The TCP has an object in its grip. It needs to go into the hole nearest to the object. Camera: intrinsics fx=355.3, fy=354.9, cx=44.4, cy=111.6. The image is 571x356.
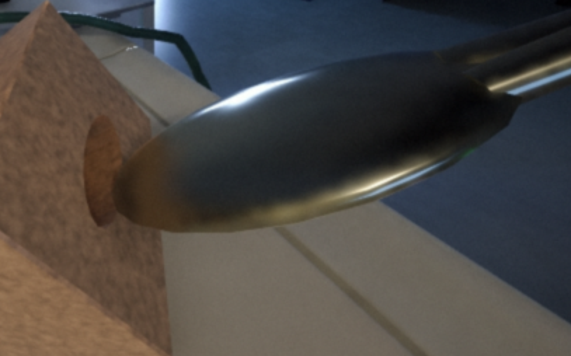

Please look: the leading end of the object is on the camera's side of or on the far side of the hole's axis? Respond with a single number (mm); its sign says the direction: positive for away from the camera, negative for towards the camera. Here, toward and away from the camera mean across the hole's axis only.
-3.3
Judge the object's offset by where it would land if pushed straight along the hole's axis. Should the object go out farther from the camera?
Yes
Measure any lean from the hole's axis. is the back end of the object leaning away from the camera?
yes
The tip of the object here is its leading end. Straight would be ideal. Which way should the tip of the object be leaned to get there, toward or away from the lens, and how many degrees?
Away from the lens, 2°
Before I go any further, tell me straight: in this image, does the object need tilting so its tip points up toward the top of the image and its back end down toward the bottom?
No
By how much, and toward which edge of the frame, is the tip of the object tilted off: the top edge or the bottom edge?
2° toward the top edge
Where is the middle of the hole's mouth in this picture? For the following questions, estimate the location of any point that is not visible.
[104, 163]
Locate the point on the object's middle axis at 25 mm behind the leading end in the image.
[231, 153]
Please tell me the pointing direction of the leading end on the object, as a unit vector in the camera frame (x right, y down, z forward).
[-0.77, 0.40, 0.50]
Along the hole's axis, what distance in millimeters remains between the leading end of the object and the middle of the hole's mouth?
0.1 mm
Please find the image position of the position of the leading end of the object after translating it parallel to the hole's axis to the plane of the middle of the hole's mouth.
[110, 194]
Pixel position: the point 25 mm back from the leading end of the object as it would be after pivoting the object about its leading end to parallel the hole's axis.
[228, 148]
